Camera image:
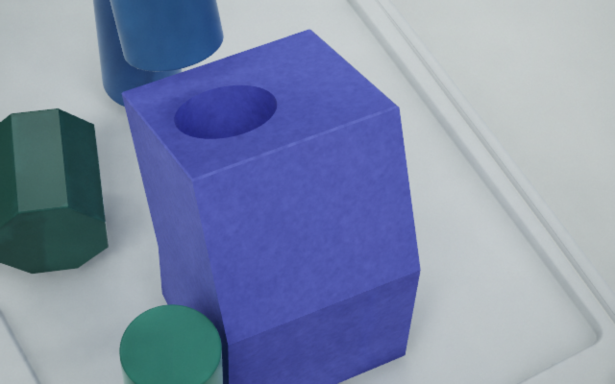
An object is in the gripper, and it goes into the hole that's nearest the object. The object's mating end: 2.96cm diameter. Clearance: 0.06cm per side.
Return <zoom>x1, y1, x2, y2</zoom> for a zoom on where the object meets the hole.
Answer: <zoom>20, 0, 370, 350</zoom>
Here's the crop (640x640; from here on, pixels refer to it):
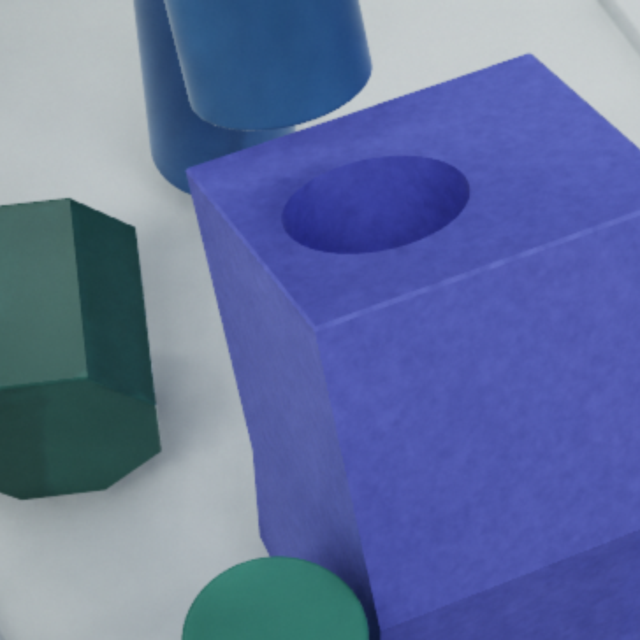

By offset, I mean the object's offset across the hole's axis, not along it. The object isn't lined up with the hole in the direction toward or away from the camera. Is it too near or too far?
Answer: Too far

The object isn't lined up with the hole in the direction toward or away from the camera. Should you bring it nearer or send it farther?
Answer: Nearer

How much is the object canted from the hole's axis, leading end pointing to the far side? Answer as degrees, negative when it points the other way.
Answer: 1.4

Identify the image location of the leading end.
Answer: [281, 85]

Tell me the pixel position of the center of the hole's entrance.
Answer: [375, 203]

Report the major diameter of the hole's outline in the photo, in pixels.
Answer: 191

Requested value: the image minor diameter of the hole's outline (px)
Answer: 92

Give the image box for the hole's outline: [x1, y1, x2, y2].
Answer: [282, 155, 469, 253]

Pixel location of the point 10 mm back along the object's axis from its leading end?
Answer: [268, 29]

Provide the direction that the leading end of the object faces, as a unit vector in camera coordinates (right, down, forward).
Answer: [0.15, 0.82, 0.56]

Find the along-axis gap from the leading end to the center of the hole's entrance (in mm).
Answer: 20.4

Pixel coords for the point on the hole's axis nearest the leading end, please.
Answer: [353, 91]

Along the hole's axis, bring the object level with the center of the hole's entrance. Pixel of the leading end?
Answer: [305, 195]
